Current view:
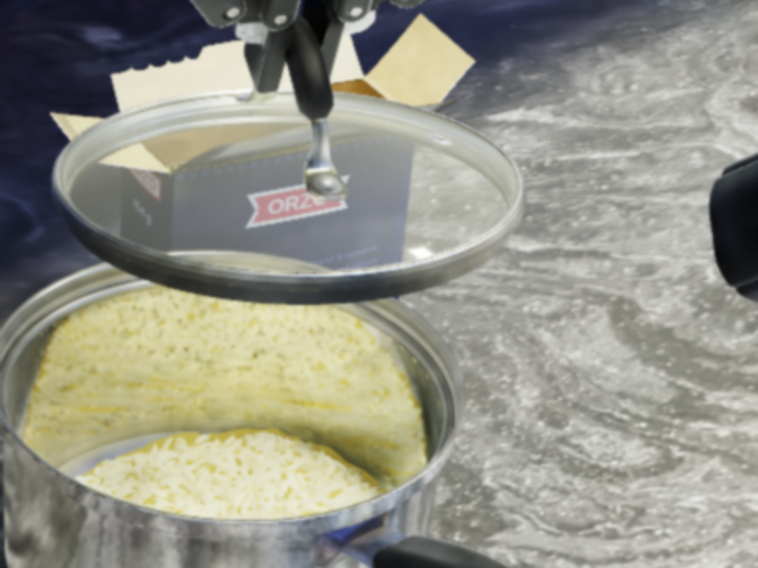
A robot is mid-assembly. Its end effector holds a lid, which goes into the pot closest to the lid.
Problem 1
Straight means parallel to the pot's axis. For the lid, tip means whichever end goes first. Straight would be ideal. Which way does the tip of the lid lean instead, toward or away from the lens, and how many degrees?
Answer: Toward the lens, 8°

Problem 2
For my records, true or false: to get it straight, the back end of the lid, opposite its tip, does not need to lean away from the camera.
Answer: True

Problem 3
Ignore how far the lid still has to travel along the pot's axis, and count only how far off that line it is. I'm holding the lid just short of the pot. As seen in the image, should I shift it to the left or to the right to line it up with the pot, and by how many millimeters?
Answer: To the left, 17.0 mm

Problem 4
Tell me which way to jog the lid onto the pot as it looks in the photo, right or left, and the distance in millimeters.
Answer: Left, 17.0 millimeters

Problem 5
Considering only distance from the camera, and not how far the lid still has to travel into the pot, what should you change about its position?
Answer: Move it closer to the camera

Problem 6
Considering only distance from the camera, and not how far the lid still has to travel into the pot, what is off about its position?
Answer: It is too far from the camera

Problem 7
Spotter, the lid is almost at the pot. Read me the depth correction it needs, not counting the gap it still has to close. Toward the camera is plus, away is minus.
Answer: +4.7 mm

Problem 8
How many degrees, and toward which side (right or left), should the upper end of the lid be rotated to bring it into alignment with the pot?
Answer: 3° to the right

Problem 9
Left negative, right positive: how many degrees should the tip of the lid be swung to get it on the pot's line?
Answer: -3°
